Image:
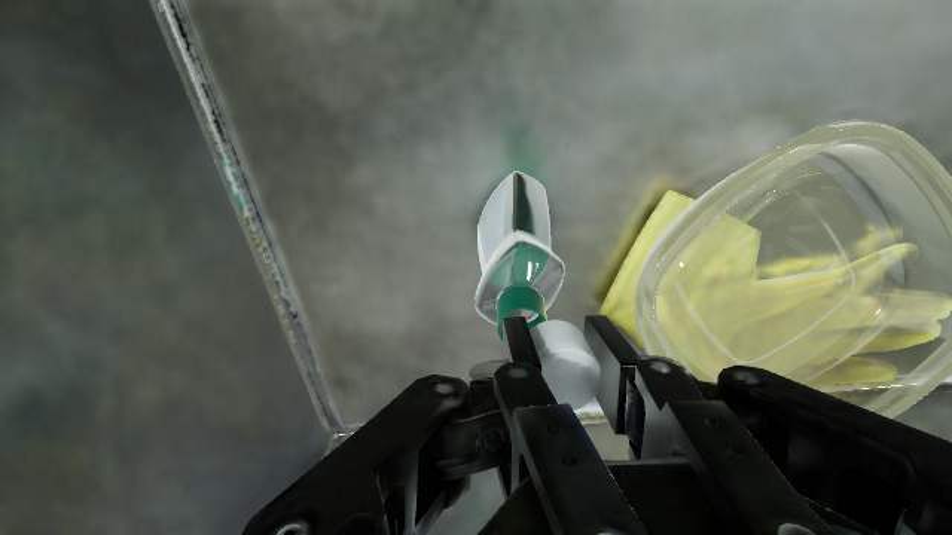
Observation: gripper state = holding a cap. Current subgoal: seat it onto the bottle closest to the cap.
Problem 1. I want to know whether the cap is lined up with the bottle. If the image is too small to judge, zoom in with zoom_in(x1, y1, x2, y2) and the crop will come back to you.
zoom_in(470, 240, 690, 460)
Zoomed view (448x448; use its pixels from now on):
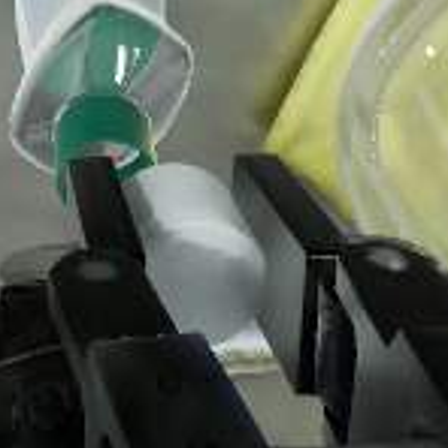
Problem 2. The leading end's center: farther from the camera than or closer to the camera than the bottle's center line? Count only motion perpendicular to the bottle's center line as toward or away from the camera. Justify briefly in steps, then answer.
Leading end at (167,225), bottle at (107,181)
Gap along the axis ≈ 30.1 mm
Pushed straight on, it lands at (149,125)
Its miss has a component of 50.1 px closer to the camera
Scale that way ≈ 4.25 px/mm
Offset = 50.1 / 4.25 = 11.8 mm
Final answer: closer
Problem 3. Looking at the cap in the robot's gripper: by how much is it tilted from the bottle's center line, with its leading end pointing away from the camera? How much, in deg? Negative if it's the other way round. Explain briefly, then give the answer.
If it were straight, the cap would be seen about 39° from end-on
It's seen about 32° from end-on
Its rear end leans 39 - 32 = 7° closer to the camera, so its leading end points farther from the camera
Final answer: 7
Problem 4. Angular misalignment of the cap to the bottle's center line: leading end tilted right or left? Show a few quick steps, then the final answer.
Leading end at (167,225)
10 mm back along its center line: (180,258)
If it were straight, that would be at (174,266)
The difference has a component of 7.4 px right
At about 6.51 px/mm, that's 7.4 / 6.51 = 1.1 mm
Its rear end leans asin(1.1 / 10) = 6° that way, so its leading end points left
Final answer: left
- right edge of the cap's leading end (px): (236,213)
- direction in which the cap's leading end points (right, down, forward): [-0.07, -0.35, 0.94]
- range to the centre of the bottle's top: 20.3 cm
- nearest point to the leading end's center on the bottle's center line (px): (117,285)
